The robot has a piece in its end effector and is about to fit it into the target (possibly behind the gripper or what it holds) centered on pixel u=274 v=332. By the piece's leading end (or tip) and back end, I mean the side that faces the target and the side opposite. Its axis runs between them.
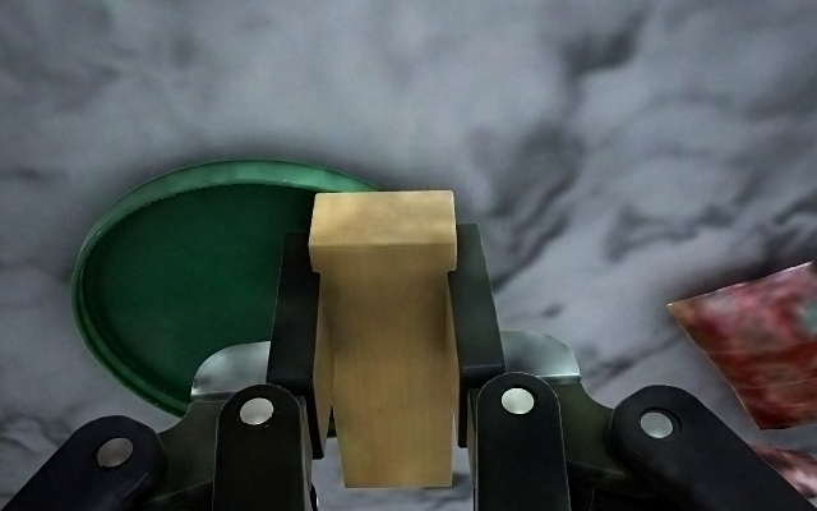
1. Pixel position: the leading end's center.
[392, 331]

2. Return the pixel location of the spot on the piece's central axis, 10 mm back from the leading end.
[391, 367]

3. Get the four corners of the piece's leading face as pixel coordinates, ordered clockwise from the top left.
[315, 191], [453, 188], [449, 434], [347, 436]

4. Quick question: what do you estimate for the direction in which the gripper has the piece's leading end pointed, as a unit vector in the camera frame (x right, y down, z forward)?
[0.00, -0.67, 0.74]

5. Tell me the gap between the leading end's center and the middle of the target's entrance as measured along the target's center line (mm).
3 mm

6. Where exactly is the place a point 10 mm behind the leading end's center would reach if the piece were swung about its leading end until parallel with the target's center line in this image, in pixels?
[392, 369]

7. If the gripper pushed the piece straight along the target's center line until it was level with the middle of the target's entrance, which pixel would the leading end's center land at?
[392, 321]

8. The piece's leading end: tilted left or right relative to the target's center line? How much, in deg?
Right, 0.8 degrees

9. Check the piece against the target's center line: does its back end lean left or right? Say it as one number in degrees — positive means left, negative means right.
0.8

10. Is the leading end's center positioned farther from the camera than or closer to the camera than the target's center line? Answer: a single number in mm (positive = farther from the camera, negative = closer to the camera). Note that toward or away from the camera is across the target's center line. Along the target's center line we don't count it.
-6

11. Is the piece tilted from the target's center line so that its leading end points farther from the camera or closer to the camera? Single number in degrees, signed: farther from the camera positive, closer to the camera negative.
2.4

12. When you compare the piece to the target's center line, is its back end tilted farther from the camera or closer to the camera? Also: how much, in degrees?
Closer, 2.4 degrees

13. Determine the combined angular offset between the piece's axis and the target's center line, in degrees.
2.6 degrees
